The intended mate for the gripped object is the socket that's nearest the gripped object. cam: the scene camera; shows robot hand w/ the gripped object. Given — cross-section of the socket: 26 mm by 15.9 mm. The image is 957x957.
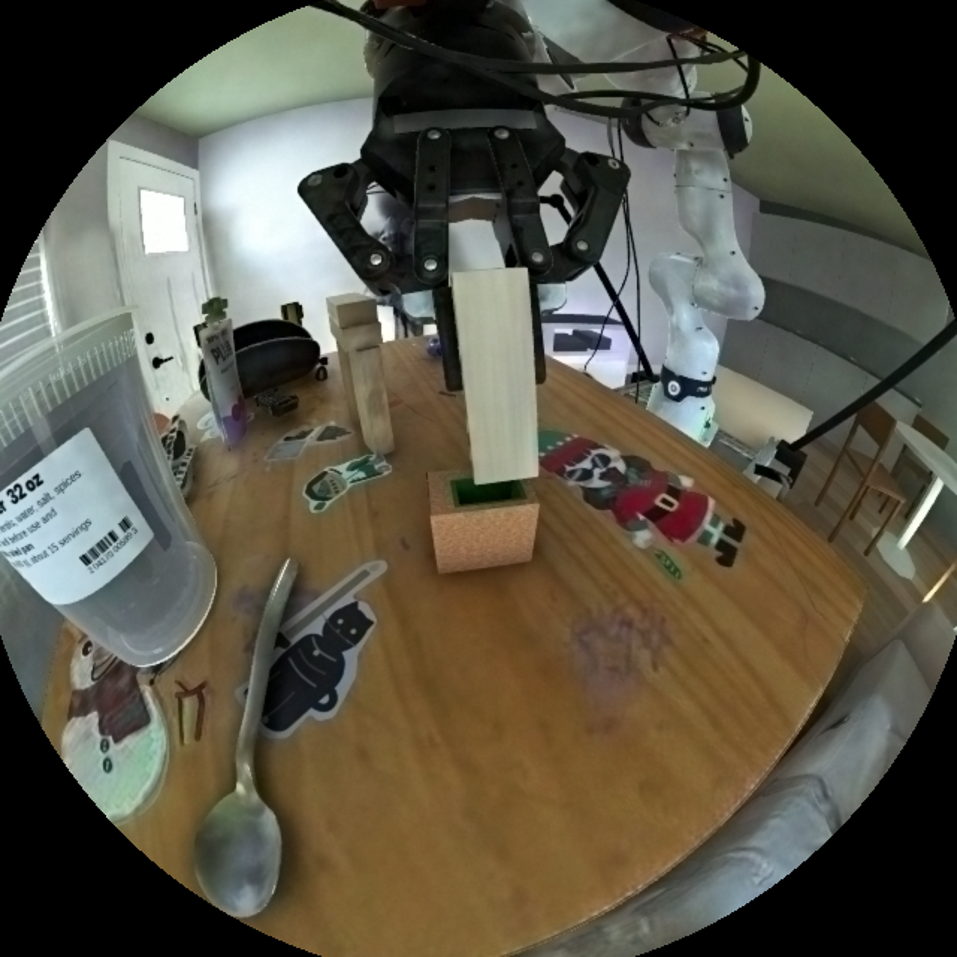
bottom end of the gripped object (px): [504, 473]
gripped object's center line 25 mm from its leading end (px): [499, 411]
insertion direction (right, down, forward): [0.01, 0.80, 0.60]
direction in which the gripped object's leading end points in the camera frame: [0.10, 0.89, 0.45]
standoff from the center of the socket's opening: 12.1 mm
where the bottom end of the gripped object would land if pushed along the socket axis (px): [502, 496]
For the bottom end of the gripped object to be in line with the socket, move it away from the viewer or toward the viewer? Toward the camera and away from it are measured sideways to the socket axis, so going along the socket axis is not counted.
away
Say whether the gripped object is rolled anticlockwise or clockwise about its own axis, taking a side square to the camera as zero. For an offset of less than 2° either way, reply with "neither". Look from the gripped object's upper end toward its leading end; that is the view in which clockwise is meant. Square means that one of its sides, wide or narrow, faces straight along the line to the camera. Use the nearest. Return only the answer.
anticlockwise
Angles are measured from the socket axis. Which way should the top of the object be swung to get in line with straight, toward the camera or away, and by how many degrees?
Toward the camera, 9.6°
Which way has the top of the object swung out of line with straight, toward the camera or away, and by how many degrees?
Away from the camera, 9.6°
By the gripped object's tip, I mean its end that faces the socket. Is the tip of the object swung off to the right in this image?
Yes.
